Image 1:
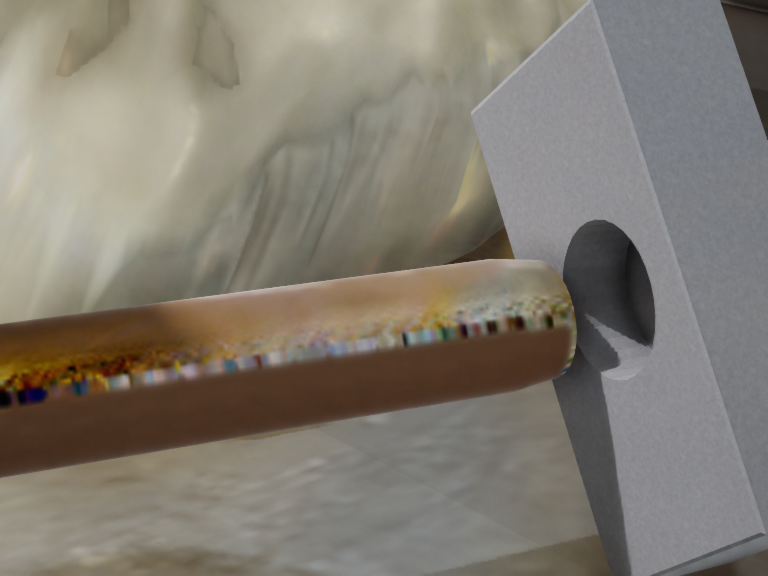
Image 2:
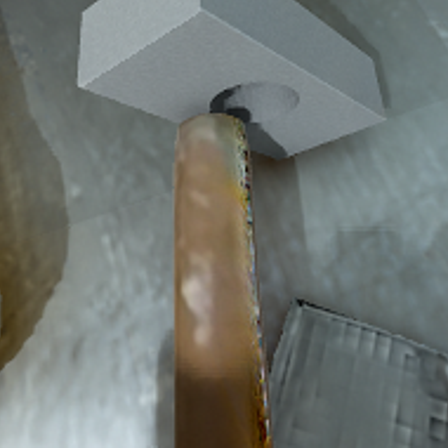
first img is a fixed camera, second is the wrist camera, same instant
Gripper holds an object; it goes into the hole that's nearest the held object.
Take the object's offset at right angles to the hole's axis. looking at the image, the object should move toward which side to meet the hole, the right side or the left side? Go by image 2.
the right side
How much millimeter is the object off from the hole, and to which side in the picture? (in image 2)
16.7 mm to the left
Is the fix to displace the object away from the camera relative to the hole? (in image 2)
No
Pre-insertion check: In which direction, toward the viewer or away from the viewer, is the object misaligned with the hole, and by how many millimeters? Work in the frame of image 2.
Away from the viewer, 10.3 mm
